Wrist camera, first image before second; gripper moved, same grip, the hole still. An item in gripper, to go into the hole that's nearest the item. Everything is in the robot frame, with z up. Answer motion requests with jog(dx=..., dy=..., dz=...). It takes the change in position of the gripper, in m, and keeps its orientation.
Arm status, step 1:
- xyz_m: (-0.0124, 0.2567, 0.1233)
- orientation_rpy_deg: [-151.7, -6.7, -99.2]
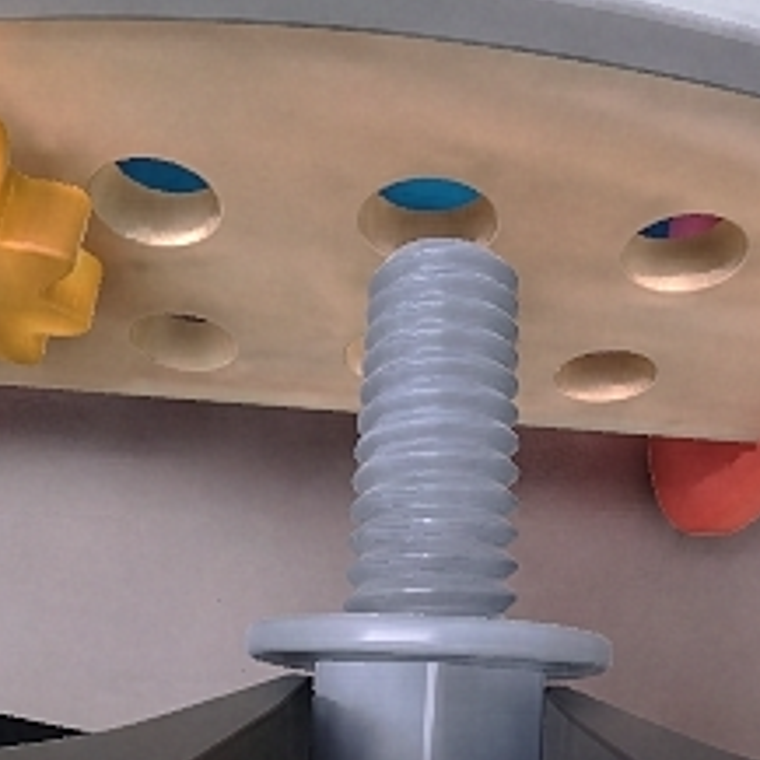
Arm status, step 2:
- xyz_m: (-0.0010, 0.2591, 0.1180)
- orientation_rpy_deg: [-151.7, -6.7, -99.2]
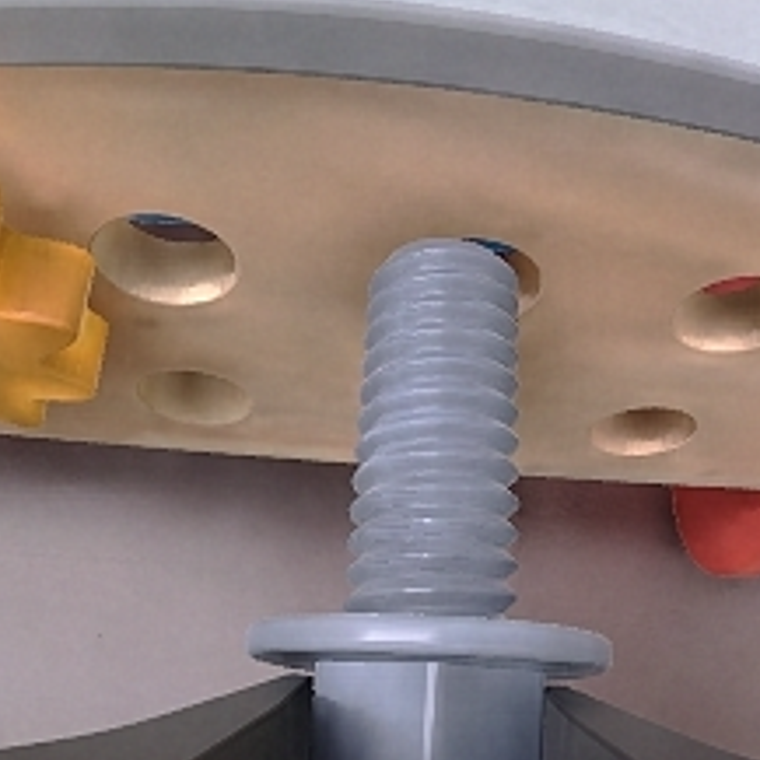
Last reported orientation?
[-151.7, -6.7, -99.2]
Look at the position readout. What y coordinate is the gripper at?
0.2591
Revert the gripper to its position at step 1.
jog(dx=-0.0114, dy=-0.0024, dz=0.0053)
